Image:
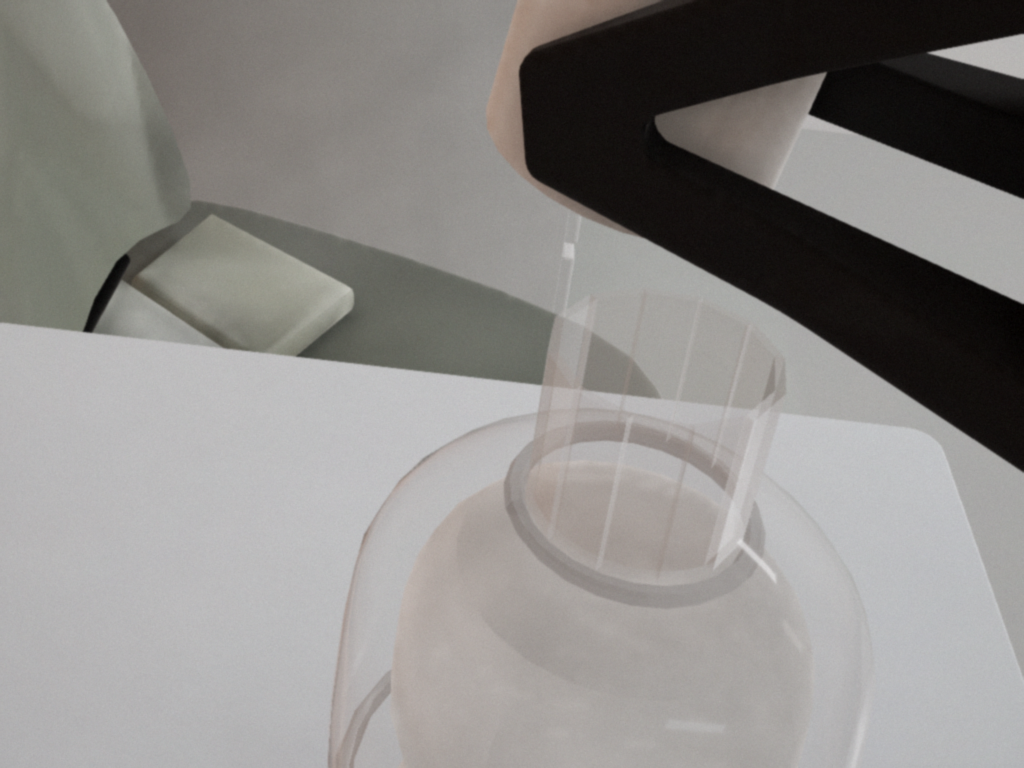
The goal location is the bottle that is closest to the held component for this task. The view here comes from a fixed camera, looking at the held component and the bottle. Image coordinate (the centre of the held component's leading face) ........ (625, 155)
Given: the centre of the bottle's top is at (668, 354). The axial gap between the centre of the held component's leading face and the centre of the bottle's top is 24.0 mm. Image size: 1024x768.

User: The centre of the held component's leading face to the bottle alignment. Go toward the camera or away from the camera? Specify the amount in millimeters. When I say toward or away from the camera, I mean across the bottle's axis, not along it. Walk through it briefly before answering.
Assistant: Lower end at (625, 155), bottle at (668, 354)
Gap along the axis ≈ 24.0 mm
Pushed straight on, it lands at (596, 311)
Its miss has a component of 27.7 px away from the camera
Scale that way ≈ 4.09 px/mm
Offset = 27.7 / 4.09 = 6.8 mm
=> 6.8 mm toward
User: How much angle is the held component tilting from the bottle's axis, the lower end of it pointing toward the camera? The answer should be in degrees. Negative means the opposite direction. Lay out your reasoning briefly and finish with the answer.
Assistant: Lower end at (625, 155)
10 mm back along its center line: (651, 87)
If it were straight, that would be at (638, 82)
The difference has a component of 0.9 px toward the camera
At about 3.36 px/mm, that's 0.9 / 3.36 = 0.3 mm
Its top leans asin(0.3 / 10) = 2° that way, so its lower end points away from the camera
=> -2
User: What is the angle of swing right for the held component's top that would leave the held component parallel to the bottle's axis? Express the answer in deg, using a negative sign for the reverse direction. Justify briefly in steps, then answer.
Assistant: Lower end at (625, 155)
10 mm back along its center line: (651, 87)
If it were straight, that would be at (638, 82)
The difference has a component of 13.8 px right
At about 8.15 px/mm, that's 13.8 / 8.15 = 1.7 mm
Its top leans asin(1.7 / 10) = 10° that way, so its lower end points left
=> -10
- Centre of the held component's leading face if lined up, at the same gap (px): (703, 195)
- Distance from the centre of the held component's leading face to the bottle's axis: 12.6 mm
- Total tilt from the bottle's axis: 10°
